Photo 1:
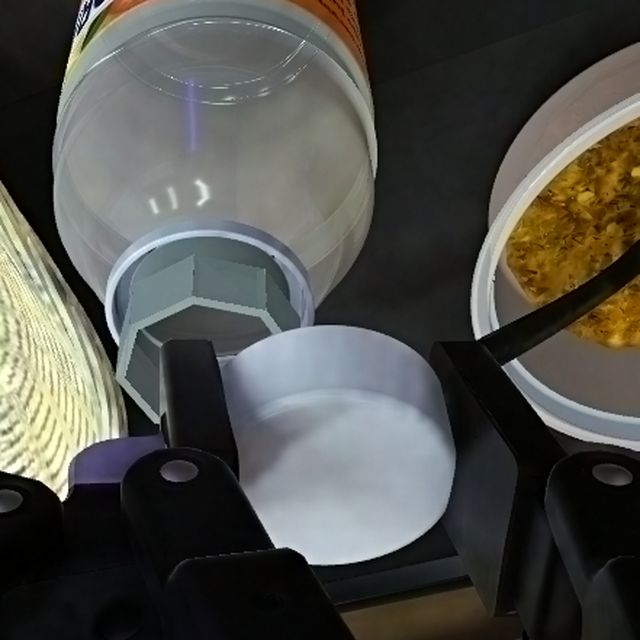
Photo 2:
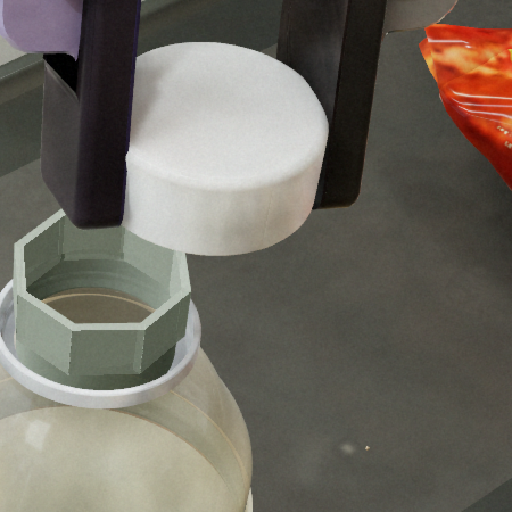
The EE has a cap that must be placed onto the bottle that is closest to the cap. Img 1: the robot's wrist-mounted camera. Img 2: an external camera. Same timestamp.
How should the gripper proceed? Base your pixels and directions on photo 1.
Move the cap 16 mm to the left and 1 mm away from the viewer. Then slide it straight on.
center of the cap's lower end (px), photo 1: (321, 416)
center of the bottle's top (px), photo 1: (208, 370)
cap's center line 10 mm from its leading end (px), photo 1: (327, 467)
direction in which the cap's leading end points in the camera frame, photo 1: [0.07, -0.65, 0.76]
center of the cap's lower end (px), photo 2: (202, 179)
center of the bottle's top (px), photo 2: (102, 266)
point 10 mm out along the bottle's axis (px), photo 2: (107, 219)
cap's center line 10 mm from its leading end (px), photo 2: (211, 129)
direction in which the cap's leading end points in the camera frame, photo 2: [-0.02, 0.68, 0.74]
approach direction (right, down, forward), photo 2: [-0.01, 0.67, 0.74]
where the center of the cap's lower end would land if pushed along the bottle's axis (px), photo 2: (193, 238)
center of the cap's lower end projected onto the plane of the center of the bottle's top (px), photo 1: (315, 358)
